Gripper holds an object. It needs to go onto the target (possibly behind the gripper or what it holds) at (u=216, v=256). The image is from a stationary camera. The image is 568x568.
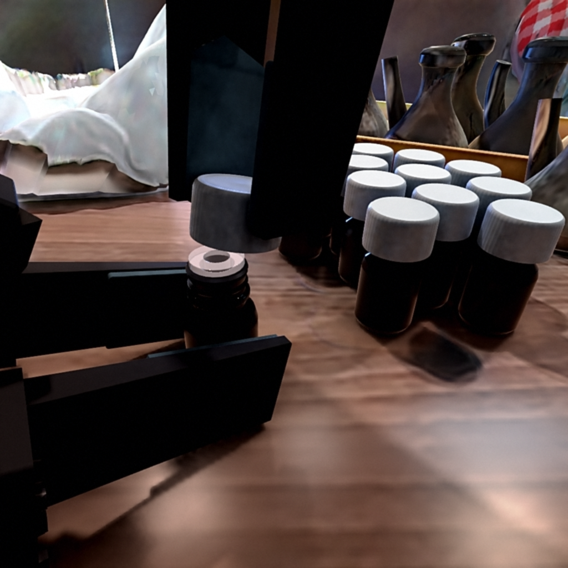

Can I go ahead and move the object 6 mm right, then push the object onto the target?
Not yet. That move goes the wrong way. Swing the object's back end 8° left and 7° towards the camera, pivoting on its bottom. Shift the object 6 mm left. Then guide it straight on.

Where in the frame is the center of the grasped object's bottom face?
(235,236)

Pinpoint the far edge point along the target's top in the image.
(216,243)

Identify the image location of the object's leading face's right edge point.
(280,241)

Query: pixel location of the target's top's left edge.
(187,257)

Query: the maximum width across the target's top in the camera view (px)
57 px

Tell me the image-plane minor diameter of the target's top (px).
26 px

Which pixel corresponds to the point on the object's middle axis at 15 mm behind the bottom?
(241,187)

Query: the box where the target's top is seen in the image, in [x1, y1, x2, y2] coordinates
[188, 243, 244, 270]

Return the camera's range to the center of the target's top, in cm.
12.3 cm

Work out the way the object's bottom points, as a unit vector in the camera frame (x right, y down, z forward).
[-0.15, 0.90, 0.41]

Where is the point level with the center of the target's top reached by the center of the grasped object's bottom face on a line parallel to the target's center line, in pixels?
(236,253)

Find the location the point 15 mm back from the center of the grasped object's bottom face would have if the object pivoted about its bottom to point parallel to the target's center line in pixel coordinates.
(233,188)
